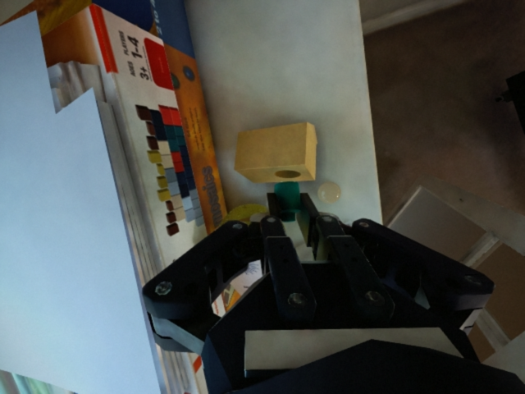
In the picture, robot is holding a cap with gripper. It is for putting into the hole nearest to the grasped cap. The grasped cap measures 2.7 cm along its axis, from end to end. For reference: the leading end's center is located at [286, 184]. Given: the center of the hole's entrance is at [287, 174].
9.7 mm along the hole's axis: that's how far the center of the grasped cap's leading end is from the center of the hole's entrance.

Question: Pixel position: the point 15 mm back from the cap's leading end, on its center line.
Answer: [287, 204]
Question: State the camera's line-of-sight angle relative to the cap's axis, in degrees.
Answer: 74°
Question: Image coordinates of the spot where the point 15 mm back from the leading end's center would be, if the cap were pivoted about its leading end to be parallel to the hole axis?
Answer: [285, 204]
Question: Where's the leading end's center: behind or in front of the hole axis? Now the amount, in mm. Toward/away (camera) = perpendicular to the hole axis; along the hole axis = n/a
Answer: Hard to tell from this view: somewhere between 9 mm in front and 1 mm behind. I'd look again from closer, or from another side.
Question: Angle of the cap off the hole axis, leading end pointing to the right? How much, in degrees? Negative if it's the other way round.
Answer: -6
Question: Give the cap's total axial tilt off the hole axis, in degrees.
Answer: 6°
